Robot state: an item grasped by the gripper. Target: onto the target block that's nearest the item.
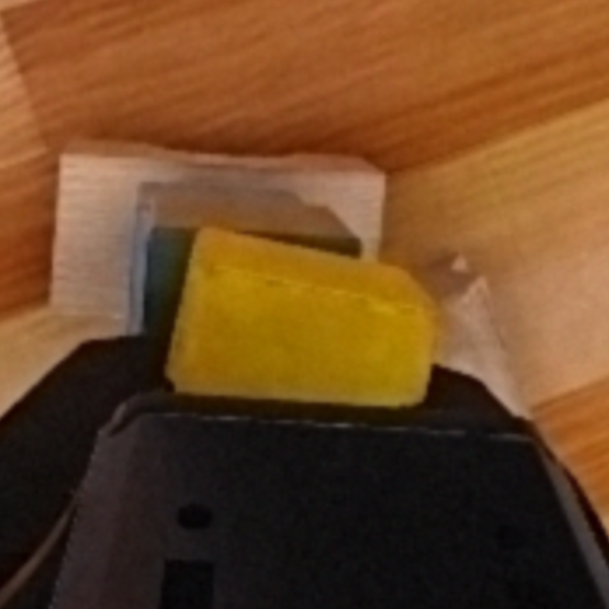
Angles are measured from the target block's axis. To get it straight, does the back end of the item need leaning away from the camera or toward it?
Away from the camera

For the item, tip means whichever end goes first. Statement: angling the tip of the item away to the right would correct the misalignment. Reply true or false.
false

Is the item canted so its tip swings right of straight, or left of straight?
Right

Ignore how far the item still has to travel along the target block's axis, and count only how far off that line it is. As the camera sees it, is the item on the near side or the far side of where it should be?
the far side

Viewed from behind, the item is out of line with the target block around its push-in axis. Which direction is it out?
Clockwise

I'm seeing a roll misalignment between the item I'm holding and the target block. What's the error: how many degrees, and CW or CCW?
8° CW

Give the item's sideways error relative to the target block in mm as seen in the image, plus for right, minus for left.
+3.3 mm

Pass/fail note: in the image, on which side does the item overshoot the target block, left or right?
Right

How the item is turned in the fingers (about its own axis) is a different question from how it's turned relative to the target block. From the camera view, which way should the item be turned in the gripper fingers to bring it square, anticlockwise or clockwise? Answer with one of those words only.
anticlockwise

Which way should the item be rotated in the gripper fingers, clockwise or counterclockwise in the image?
Counterclockwise
